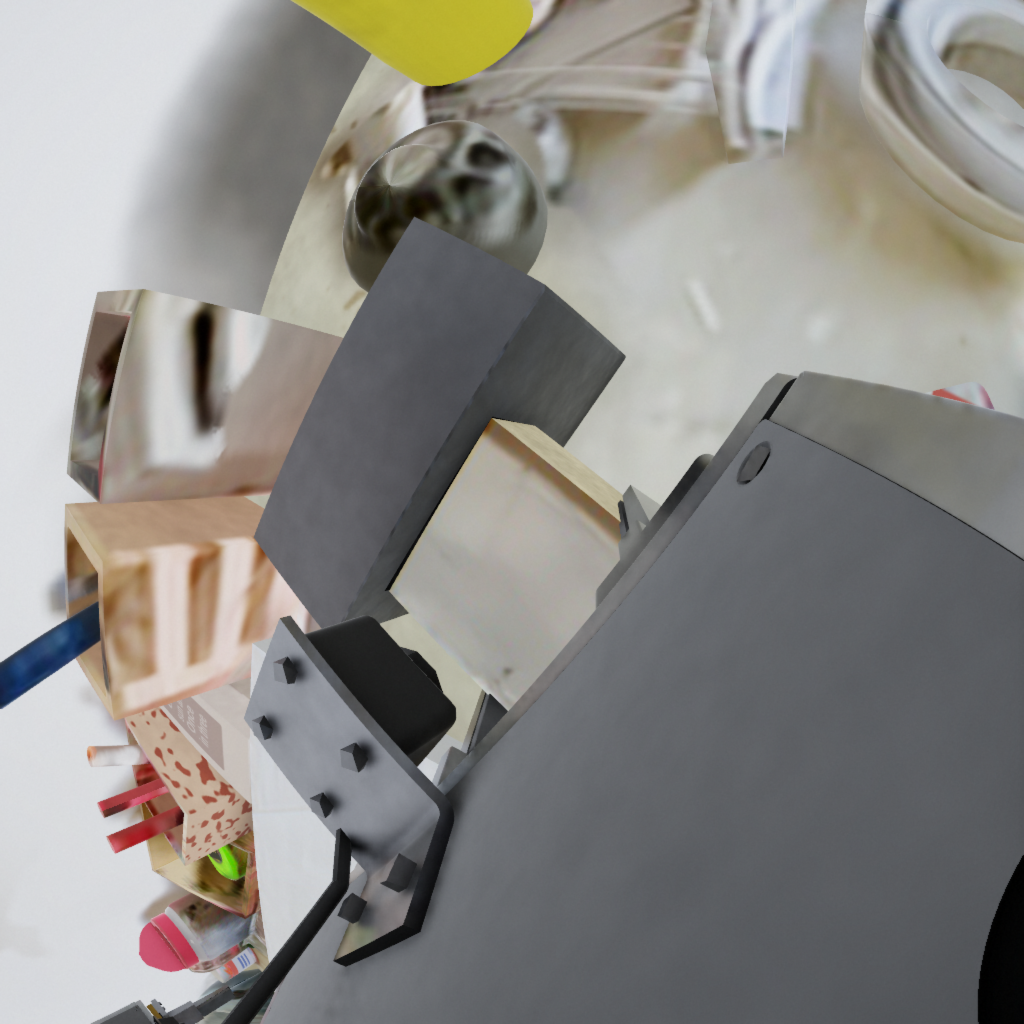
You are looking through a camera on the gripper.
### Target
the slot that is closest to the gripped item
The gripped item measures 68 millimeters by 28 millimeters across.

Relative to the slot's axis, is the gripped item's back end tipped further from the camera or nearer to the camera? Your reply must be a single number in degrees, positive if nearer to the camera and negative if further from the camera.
1
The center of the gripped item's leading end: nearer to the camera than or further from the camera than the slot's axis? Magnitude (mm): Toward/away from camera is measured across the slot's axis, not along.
0.6 mm nearer
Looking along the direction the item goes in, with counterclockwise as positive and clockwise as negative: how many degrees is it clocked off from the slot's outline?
2°
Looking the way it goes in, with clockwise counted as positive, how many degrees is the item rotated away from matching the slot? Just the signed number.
-2
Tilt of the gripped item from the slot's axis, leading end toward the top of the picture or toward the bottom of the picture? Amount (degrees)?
0°
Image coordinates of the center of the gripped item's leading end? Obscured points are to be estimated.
x=460, y=508
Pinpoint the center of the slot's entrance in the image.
x=458, y=508
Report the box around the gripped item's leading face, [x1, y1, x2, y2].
[389, 418, 534, 591]
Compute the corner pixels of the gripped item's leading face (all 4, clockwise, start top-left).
x=491, y=418, x=534, y=425, x=438, y=576, x=389, y=591
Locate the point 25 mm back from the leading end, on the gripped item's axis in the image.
x=514, y=558
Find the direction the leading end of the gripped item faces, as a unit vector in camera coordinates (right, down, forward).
[-0.71, -0.62, 0.33]
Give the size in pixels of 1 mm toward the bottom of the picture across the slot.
3.0
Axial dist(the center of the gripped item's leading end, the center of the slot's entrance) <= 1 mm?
Yes
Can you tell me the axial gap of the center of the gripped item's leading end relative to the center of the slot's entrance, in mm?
0.9
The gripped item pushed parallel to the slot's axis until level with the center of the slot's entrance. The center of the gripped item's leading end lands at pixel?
x=458, y=507
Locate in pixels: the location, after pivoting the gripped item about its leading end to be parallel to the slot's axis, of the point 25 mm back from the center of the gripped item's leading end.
x=515, y=559
